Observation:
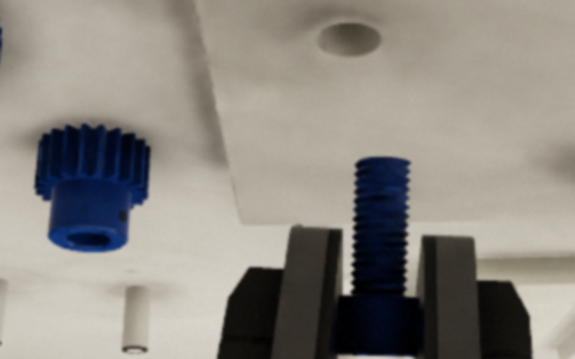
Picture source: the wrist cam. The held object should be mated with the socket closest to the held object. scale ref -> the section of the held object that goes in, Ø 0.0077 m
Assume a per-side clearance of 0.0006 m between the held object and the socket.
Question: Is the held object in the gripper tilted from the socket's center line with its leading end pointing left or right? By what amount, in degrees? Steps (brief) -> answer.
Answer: Leading end at x=382, y=161
20 mm back along its center line: x=378, y=306
If it were straight, that would be at x=389, y=301
The difference has a component of 11.2 px left
At about 7.53 px/mm, that's 11.2 / 7.53 = 1.5 mm
Its tail end leans asin(1.5 / 20) = 4° that way, so its leading end points right
Answer: 4° right
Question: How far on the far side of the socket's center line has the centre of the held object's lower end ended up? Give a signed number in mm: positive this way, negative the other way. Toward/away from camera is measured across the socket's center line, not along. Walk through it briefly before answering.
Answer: Leading end at x=382, y=161, socket at x=348, y=41
Gap along the axis ≈ 17.0 mm
Pushed straight in, it lands at x=377, y=55
Its miss has a component of 14.7 px to the far side
Scale that way ≈ 3.63 px/mm
Offset = 14.7 / 3.63 = 4.0 mm
Answer: 4.0
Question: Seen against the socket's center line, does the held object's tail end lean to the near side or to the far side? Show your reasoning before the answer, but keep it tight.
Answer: If it were straight, the held object would be seen about 66° from end-on
It's seen about 79° from end-on
Its tail end leans 79 - 66 = 13° to the far side, so its leading end points to the near side
Answer: far side
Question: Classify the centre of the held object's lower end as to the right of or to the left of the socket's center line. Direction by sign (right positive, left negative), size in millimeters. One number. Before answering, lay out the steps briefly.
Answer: Leading end at x=382, y=161, socket at x=348, y=41
Gap along the axis ≈ 17.0 mm
Pushed straight in, it lands at x=377, y=55
Its miss has a component of 28.7 px right
Scale that way ≈ 6.96 px/mm
Offset = 28.7 / 6.96 = 4.1 mm
Answer: 4.1
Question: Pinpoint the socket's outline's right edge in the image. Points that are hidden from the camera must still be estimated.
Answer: x=380, y=40
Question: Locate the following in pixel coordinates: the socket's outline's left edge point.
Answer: x=316, y=43
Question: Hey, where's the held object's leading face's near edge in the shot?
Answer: x=382, y=156
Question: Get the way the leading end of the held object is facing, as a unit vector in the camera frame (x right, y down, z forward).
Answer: [0.03, -0.98, 0.17]
